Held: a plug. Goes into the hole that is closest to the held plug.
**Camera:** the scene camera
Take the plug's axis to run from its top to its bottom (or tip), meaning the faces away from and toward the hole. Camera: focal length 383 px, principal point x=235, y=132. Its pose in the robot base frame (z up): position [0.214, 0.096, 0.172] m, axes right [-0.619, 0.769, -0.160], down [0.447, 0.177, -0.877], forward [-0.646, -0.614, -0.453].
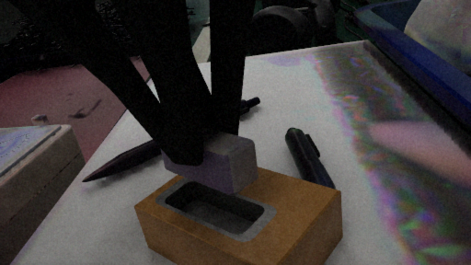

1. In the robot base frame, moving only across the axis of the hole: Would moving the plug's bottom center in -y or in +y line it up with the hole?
+y
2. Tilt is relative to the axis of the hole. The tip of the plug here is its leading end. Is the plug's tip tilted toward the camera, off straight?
Yes.
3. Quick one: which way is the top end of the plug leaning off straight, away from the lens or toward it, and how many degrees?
Away from the lens, 5°
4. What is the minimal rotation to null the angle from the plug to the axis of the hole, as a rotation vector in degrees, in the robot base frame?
[-2, 6, 0]
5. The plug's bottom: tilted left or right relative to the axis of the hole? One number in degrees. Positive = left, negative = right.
3
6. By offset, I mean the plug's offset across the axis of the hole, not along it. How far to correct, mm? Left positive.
1.6 mm
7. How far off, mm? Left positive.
-1.6 mm
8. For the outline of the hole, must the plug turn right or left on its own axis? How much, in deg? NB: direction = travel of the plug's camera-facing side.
right, 4°
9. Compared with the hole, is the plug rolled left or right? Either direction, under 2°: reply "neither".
left
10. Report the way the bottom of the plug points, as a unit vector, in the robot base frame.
[0.10, 0.04, -0.99]
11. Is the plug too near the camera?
No
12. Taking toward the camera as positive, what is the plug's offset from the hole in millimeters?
-4.2 mm
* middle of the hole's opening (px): x=212, y=204
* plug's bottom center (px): x=209, y=176
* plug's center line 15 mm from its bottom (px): x=203, y=138
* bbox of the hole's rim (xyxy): [161, 179, 268, 237]
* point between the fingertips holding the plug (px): x=206, y=152
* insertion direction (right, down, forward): [0.16, 0.88, 0.45]
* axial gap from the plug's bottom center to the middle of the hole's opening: 9.5 mm
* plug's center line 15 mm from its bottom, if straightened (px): x=201, y=140
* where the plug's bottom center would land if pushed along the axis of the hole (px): x=214, y=197
